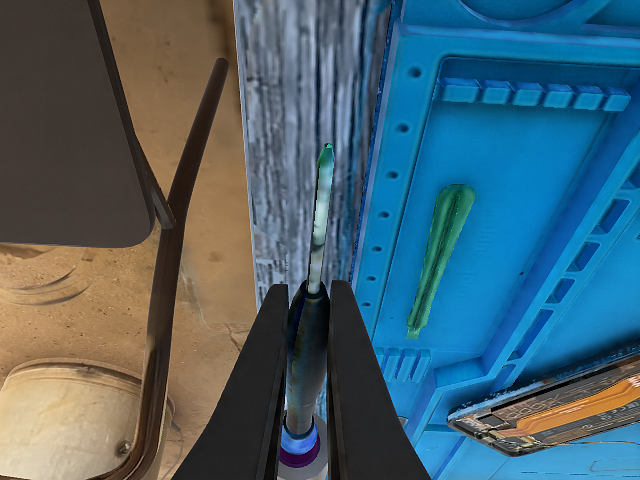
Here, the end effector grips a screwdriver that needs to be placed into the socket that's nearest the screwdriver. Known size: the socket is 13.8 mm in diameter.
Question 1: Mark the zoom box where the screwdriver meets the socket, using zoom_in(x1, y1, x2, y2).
zoom_in(210, 330, 360, 480)
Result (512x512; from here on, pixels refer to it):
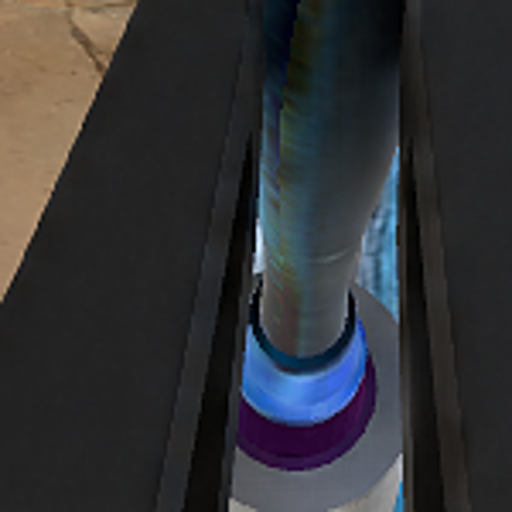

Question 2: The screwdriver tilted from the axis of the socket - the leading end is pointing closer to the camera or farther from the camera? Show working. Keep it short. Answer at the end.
If it were straight, the screwdriver would be seen about 22° from end-on
It's seen about 17° from end-on
Its back end leans 22 - 17 = 5° closer to the camera, so its leading end points farther from the camera
=> Farther

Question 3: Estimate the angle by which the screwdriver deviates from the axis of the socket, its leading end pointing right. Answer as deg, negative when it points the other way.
0

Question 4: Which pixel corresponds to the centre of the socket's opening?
(295, 384)

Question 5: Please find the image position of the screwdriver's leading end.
(298, 357)

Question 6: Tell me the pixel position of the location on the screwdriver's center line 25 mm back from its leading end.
(308, 261)

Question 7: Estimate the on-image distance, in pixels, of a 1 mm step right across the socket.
10.1

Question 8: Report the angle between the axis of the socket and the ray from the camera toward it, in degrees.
21

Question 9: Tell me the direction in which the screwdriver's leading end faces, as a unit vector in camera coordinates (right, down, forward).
[-0.07, 0.64, 0.77]

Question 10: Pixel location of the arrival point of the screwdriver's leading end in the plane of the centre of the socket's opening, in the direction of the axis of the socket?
(295, 388)

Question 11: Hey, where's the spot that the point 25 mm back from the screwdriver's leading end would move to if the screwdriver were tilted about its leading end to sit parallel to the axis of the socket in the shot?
(311, 238)

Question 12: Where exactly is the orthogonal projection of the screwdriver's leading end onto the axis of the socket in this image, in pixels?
(299, 354)
